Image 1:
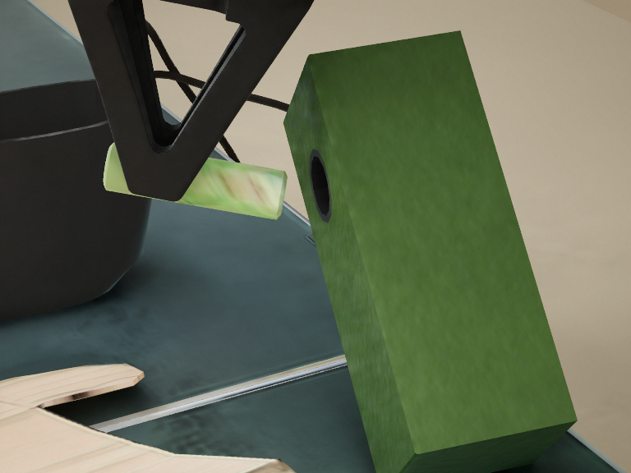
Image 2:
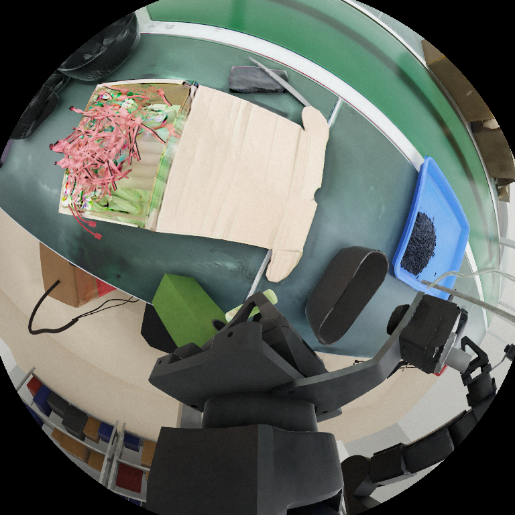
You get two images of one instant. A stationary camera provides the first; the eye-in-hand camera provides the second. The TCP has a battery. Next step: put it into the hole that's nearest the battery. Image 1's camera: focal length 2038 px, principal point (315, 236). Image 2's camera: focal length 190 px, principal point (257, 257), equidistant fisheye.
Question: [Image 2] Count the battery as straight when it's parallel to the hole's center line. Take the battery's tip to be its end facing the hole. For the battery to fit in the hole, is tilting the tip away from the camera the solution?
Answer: No
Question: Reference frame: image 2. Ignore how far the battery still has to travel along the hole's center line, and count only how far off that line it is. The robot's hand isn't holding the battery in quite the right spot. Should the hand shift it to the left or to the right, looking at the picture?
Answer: It should shift it to the left.
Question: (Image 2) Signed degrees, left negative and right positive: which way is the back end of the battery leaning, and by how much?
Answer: +24°
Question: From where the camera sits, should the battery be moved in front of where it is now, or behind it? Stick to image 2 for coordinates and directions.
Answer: in front
